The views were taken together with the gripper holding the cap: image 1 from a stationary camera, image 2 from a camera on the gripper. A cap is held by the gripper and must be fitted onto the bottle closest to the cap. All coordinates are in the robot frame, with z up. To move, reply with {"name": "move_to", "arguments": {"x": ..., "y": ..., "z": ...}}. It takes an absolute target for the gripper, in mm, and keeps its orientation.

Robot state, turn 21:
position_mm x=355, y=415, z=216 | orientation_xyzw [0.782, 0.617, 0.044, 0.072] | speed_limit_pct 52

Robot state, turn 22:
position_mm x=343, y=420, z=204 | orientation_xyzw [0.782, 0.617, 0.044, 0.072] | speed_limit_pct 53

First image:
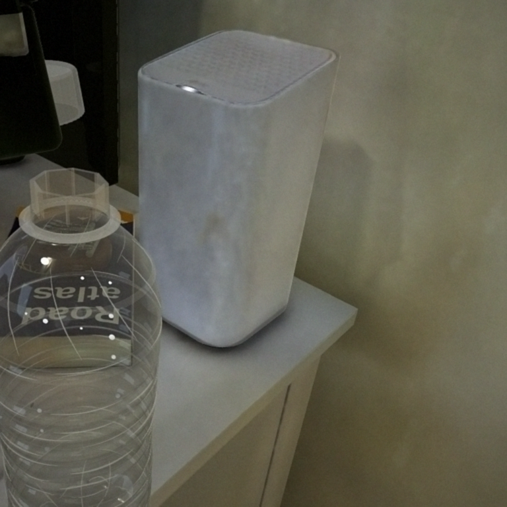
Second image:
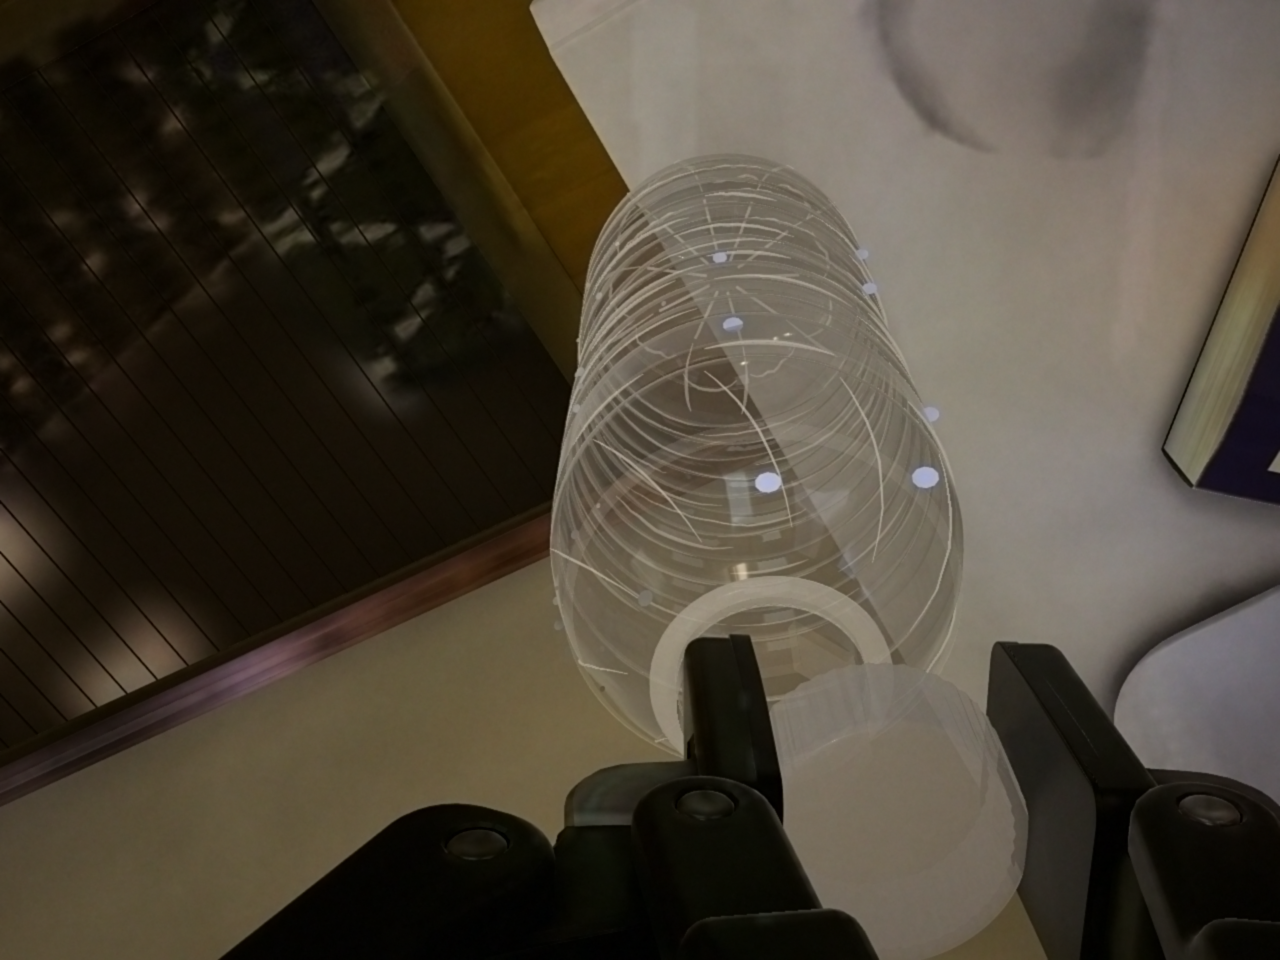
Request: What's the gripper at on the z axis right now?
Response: 204

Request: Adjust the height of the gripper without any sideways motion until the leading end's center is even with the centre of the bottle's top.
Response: {"name": "move_to", "arguments": {"x": 343, "y": 420, "z": 185}}

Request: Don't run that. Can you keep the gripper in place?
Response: {"name": "move_to", "arguments": {"x": 343, "y": 420, "z": 204}}

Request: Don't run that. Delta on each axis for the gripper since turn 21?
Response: x=-12, y=5, z=-12
